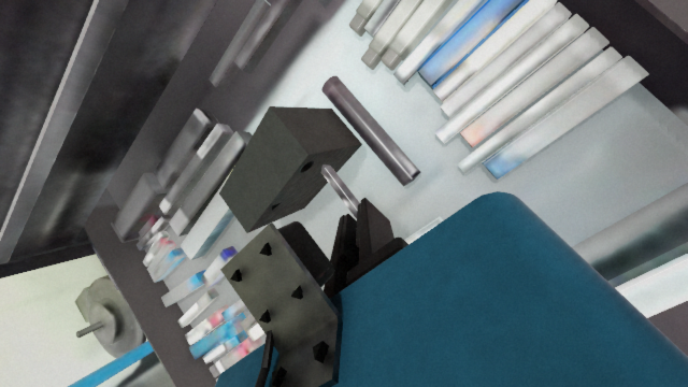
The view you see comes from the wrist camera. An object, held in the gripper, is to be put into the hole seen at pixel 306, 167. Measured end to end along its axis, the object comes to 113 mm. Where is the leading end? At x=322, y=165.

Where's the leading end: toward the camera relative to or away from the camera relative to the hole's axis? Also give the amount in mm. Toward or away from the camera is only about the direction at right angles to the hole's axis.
Can't tell exactly from this view: probably between 25.0 mm toward and 14.0 mm toward. I'd look again from closer, or from another side.

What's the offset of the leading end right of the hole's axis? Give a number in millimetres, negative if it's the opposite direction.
9.8
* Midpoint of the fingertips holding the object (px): x=364, y=219
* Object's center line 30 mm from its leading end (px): x=349, y=200
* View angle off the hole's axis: 71°
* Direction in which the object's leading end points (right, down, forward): [-0.60, -0.78, 0.16]
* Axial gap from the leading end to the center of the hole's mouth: 12.6 mm
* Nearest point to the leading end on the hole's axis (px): x=316, y=179
